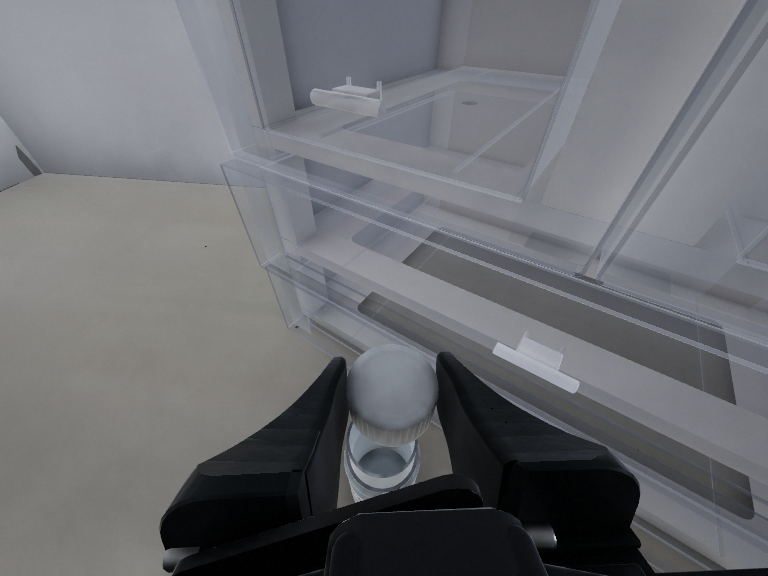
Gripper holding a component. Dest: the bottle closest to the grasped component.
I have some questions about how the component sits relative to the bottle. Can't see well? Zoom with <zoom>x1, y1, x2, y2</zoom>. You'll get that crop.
<zoom>300, 330, 480, 510</zoom>
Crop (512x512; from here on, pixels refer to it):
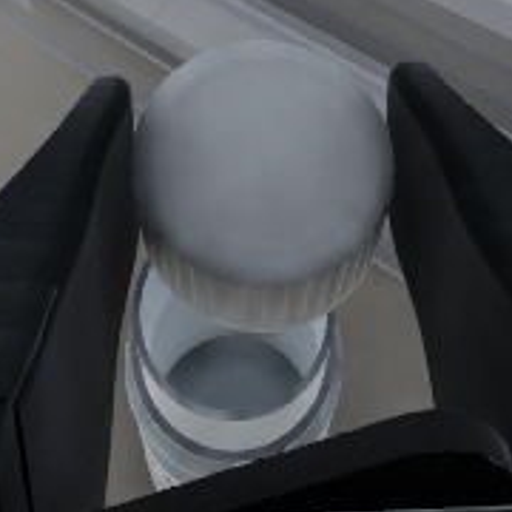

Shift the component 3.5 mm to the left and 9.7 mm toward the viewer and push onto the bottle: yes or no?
Yes. It's already straight, so go ahead.

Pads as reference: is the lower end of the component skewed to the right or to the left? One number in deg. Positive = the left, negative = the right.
+1
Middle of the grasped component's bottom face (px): (259, 206)
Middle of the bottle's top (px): (233, 304)
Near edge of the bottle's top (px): (229, 422)
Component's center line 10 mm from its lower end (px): (261, 174)
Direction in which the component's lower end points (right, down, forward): [0.00, 0.71, 0.70]
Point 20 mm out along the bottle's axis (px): (233, 249)
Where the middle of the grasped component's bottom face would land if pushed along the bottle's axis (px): (258, 242)
